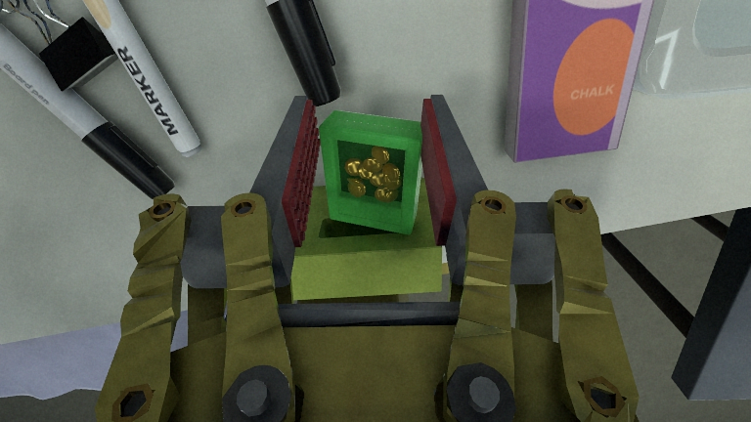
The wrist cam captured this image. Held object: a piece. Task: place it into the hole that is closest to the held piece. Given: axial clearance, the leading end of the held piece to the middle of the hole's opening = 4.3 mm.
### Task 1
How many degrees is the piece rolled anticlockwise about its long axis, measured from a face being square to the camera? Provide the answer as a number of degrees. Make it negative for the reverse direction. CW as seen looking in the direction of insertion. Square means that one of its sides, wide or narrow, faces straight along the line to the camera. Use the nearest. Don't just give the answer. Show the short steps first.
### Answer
Across its leading end, its midline runs from x=334, y=209 to x=413, y=225
Square to the camera, that would run from x=332, y=217 to x=414, y=217
So it's rolled about 16° clockwise
Answer: -16
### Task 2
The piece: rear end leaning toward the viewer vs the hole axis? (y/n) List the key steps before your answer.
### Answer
If it were straight, the piece would be seen about 56° from end-on
It's seen about 46° from end-on
Its rear end leans 56 - 46 = 10° toward the viewer, so its leading end points away from the viewer
Answer: Yes
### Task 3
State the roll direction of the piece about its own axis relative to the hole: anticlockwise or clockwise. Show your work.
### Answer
Across its leading end, its midline runs from x=334, y=209 to x=413, y=225
Matched to the hole, that would run from x=332, y=217 to x=414, y=217
So it's rolled about 16° clockwise
Answer: Clockwise
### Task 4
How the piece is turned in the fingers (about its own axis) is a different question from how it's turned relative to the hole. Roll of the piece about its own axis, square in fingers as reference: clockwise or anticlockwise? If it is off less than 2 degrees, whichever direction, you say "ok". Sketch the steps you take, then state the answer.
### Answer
Across its leading end, its midline runs from x=334, y=209 to x=413, y=225
Square in the fingers, that would run from x=332, y=217 to x=414, y=217
So it's rolled about 17° clockwise
Answer: Clockwise
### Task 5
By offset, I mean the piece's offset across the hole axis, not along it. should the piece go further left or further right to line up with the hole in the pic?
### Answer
further left
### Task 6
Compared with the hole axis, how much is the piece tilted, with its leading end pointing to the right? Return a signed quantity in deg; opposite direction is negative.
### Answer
-4
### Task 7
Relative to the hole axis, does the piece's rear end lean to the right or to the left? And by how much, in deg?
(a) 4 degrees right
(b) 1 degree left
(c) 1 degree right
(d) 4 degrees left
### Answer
a
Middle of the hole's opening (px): x=361, y=225
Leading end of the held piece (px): x=373, y=217
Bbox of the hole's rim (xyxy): [317, 212, 403, 238]
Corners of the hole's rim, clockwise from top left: x=322, y=218, x=401, y=212, x=403, y=232, x=317, y=238
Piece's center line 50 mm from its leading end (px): x=373, y=131
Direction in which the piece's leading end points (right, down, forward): [0.00, 0.74, 0.68]
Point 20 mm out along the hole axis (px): x=356, y=192
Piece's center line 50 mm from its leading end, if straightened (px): x=362, y=123
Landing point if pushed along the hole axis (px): x=374, y=224
